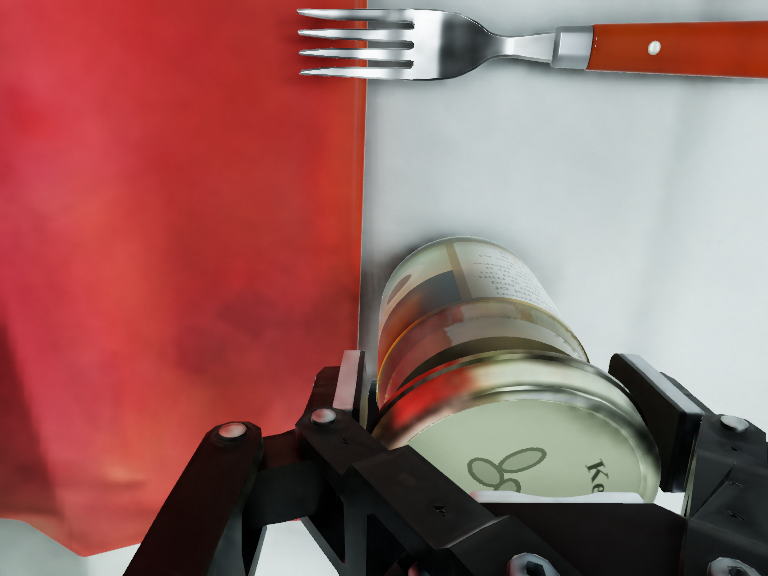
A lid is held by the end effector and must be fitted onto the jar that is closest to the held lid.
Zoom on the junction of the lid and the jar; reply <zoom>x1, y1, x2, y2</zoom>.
<zoom>220, 146, 650, 576</zoom>
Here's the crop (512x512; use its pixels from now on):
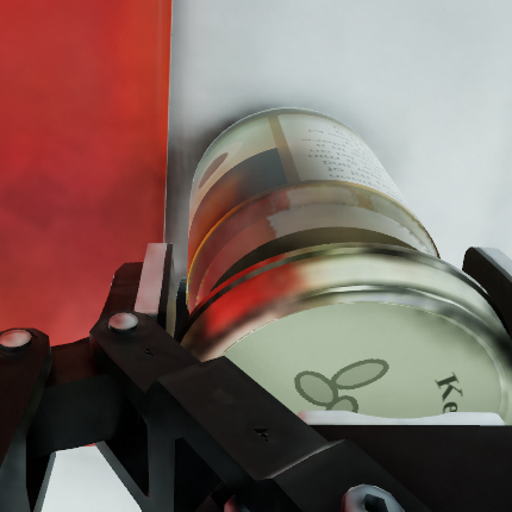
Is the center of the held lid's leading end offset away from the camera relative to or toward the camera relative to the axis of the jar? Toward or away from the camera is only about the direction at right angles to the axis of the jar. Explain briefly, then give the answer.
Leading end at [334, 378], jar at [326, 342]
Gap along the axis ≈ 19.5 mm
Pushed straight on, it lands at [319, 323]
Its miss has a component of 20.3 px toward the camera
Scale that way ≈ 3.2 px/mm
Offset = 20.3 / 3.2 = 6.3 mm
Answer: Toward
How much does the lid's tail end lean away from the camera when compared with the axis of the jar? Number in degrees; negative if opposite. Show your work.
Leading end at [334, 378]
10 mm back along its center line: [344, 415]
If it were straight, that would be at [344, 412]
The difference has a component of 4.0 px away from the camera
At about 3.66 px/mm, that's 4.0 / 3.66 = 1.1 mm
Its tail end leans asin(1.1 / 10) = 6° that way, so its leading end points toward the camera
Answer: 6
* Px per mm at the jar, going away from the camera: 3.2
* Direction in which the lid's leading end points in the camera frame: [0.00, -0.49, 0.87]
